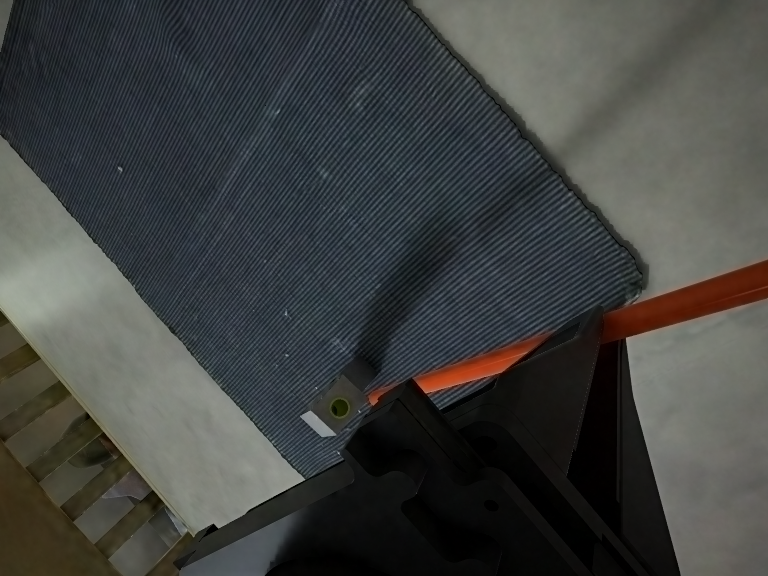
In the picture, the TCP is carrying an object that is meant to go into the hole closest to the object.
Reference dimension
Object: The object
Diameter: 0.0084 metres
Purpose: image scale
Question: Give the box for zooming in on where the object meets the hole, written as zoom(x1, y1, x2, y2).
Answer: zoom(280, 310, 430, 460)
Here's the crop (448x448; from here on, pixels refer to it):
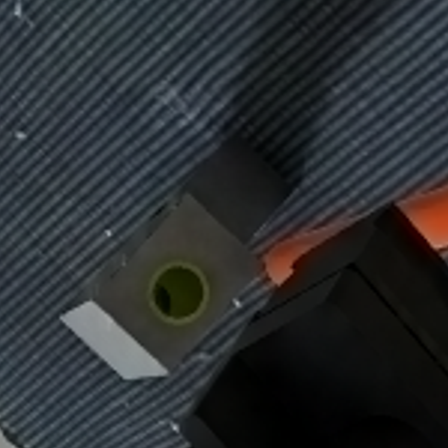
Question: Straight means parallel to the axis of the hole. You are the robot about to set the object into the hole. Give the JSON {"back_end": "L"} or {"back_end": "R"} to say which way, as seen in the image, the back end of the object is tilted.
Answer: {"back_end": "R"}
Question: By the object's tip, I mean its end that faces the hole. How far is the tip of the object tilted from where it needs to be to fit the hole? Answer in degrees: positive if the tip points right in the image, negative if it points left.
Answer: -13°
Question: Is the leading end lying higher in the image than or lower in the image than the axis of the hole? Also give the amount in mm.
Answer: higher, 4 mm
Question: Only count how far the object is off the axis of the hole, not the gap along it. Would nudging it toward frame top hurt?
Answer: Yes
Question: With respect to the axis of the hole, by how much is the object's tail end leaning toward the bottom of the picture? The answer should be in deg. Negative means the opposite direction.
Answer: -4
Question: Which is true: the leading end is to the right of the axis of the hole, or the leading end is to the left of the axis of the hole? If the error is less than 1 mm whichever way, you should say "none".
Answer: right
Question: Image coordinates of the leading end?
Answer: (287, 265)
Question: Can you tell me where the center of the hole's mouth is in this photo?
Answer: (178, 292)
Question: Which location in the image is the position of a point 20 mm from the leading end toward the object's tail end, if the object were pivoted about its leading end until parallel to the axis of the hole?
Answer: (313, 255)
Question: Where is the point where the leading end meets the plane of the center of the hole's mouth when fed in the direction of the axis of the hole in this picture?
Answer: (277, 268)
